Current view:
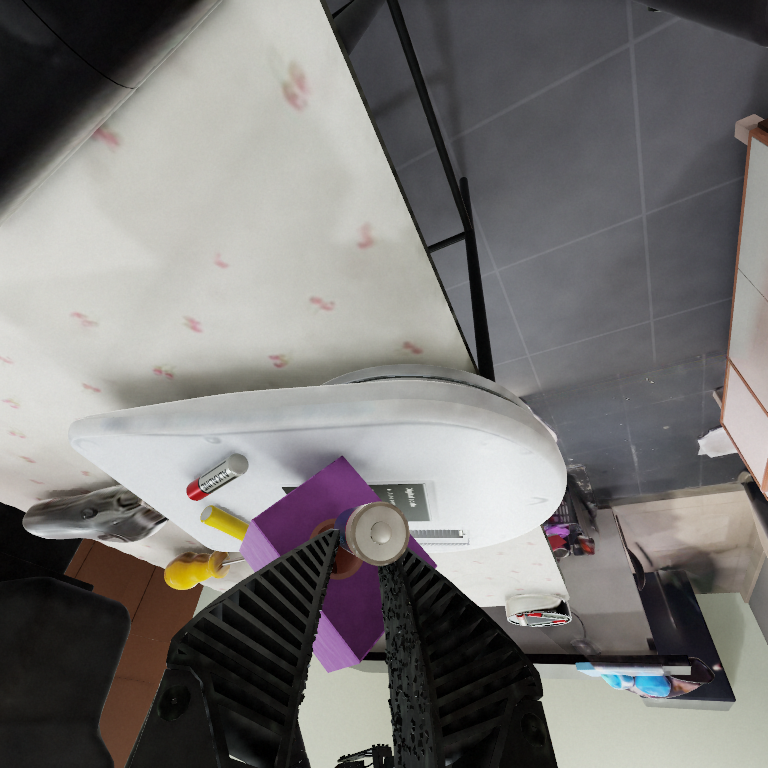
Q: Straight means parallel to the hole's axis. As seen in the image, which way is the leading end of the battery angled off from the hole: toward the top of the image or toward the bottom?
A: top

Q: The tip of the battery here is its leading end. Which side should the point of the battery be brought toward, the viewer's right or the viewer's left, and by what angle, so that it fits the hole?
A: The viewer's left, 9°

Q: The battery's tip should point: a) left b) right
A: a
